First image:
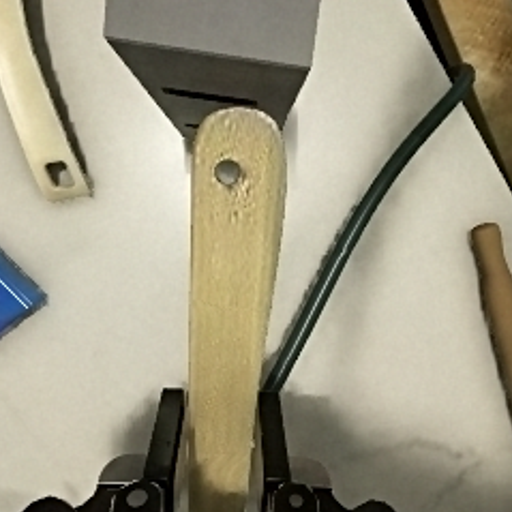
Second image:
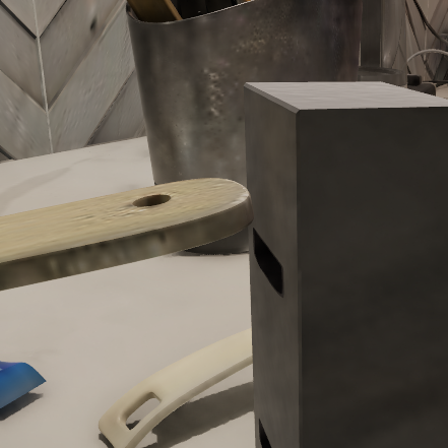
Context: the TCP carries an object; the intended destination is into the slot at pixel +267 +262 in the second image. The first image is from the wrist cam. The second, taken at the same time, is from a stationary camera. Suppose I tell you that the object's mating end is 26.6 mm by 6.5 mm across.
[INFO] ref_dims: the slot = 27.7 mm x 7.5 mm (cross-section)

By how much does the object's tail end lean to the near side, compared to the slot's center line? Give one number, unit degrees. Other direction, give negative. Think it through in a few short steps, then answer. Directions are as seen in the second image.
If it were straight, the object would be seen about 79° from end-on
It's seen about 78° from end-on
Its tail end leans 79 - 78 = 1° to the near side, so its leading end points to the far side
Answer: 1
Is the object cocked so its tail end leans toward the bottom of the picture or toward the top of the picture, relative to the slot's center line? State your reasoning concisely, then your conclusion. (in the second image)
Leading end at (248, 199)
30 mm back along its center line: (92, 234)
If it were straight, that would be at (88, 209)
The difference has a component of 25.1 px toward the bottom of the picture
At about 5.35 px/mm, that's 25.1 / 5.35 = 4.7 mm
Its tail end leans asin(4.7 / 30) = 9° that way, so its leading end points toward the top of the picture
Answer: Down
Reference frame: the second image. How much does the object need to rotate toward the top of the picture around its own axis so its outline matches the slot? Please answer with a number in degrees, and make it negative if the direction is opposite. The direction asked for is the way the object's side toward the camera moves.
2
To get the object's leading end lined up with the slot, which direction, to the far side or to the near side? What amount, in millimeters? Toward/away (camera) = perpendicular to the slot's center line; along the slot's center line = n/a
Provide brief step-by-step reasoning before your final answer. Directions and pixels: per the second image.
The second image: leading end at (248, 199), slot at (267, 262)
The first image: leading end at (242, 107), slot at (210, 97)
Let g be the gap along the axis, d the offset away from the second image's camera, and s the offset downward in the second image
s ≈ -13.9 mm
In the second image it looks 2.5 mm out along the axis: 0.98 g + 0.2 d + 0.01 s = 2.5
In the first image it looks 9.3 mm across the axis (right is positive): -0.92 d + 0.4 s = 9.3
Solving: g = 6.0 mm, d = -16.2 mm
Answer: 16.2 mm to the far side
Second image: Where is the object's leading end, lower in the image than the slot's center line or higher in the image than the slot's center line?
Higher
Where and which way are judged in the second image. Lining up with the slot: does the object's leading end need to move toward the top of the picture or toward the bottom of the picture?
Down
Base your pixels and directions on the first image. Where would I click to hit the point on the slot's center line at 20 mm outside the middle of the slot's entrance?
(203, 160)
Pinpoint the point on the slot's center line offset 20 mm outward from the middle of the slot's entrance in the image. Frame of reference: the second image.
(176, 271)
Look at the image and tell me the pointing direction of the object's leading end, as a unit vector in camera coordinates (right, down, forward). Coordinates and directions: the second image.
[0.89, -0.25, 0.37]
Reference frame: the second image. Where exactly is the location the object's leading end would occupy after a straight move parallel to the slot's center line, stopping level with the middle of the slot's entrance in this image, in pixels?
(277, 197)
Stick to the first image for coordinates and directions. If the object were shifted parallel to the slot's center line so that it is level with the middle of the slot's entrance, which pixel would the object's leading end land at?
(245, 85)
